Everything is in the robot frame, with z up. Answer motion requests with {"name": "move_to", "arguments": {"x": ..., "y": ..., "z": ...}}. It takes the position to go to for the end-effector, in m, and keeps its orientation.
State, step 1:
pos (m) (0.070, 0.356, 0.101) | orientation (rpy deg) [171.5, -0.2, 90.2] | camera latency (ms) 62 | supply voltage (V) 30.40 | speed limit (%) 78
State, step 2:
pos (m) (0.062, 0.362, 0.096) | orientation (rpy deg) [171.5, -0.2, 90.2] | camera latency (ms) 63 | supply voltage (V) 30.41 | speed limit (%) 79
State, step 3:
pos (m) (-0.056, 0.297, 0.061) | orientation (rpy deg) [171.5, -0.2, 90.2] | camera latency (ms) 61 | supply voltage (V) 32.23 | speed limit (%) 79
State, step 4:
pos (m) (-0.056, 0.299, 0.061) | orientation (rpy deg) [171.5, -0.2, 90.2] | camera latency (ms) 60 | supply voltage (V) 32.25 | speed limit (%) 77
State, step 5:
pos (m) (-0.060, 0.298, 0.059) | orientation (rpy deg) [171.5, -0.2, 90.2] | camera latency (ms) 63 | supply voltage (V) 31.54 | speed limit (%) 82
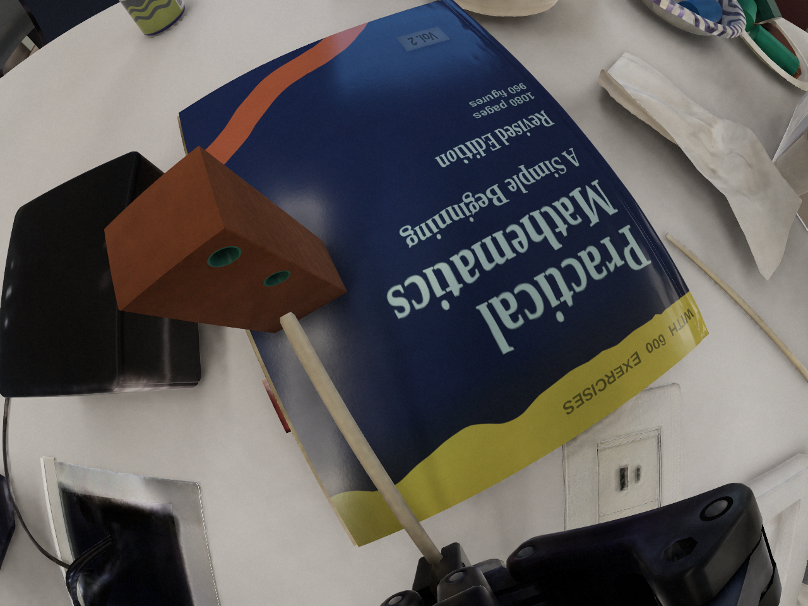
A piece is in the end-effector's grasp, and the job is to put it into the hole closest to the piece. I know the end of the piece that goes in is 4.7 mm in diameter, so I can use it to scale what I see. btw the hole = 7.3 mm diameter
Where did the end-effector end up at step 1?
(0.070, 0.356, 0.101)
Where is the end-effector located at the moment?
(-0.060, 0.298, 0.059)
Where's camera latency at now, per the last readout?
63 ms
